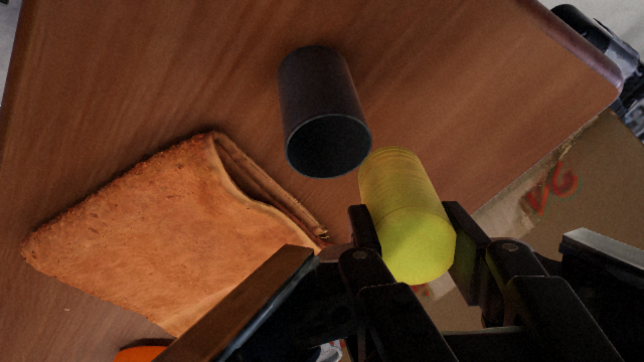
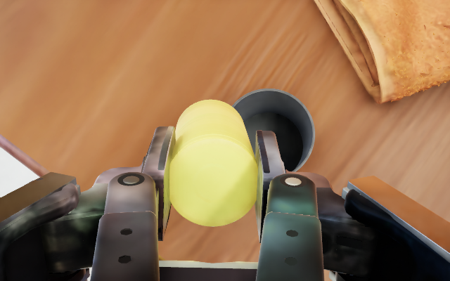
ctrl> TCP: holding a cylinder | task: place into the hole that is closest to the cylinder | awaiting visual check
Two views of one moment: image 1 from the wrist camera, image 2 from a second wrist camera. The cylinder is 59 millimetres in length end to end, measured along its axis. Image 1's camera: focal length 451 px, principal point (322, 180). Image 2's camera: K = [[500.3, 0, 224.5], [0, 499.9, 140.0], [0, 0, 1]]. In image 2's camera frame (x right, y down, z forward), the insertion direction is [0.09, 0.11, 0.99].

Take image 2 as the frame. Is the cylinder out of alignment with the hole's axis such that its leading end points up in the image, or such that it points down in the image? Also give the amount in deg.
Up, 22 deg

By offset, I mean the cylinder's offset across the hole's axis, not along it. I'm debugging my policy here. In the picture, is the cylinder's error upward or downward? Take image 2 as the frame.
Downward

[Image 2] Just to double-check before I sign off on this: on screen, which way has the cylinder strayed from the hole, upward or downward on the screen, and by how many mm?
Downward, 2.8 mm

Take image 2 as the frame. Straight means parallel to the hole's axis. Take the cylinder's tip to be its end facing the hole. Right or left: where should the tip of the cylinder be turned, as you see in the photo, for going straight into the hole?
right

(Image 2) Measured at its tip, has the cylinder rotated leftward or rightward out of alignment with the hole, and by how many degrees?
Leftward, 7°

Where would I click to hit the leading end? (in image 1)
(390, 176)

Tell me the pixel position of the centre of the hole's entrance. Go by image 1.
(328, 148)

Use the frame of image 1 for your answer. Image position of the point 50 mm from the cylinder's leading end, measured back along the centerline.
(409, 235)

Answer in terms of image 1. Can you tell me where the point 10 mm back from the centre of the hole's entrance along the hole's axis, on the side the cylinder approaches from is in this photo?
(332, 163)

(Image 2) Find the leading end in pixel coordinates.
(210, 133)

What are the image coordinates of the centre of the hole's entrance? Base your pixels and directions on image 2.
(268, 133)

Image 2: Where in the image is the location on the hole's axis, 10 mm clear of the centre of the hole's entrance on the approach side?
(268, 131)

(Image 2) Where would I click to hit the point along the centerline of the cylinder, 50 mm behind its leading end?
(212, 173)

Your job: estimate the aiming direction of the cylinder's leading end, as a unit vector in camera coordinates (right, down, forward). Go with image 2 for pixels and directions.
[-0.04, -0.28, 0.96]

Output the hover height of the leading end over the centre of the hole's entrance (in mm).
25.7 mm

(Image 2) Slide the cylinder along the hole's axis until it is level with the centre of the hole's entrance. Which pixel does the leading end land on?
(216, 140)

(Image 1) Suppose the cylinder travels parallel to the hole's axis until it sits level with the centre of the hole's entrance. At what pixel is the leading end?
(377, 138)
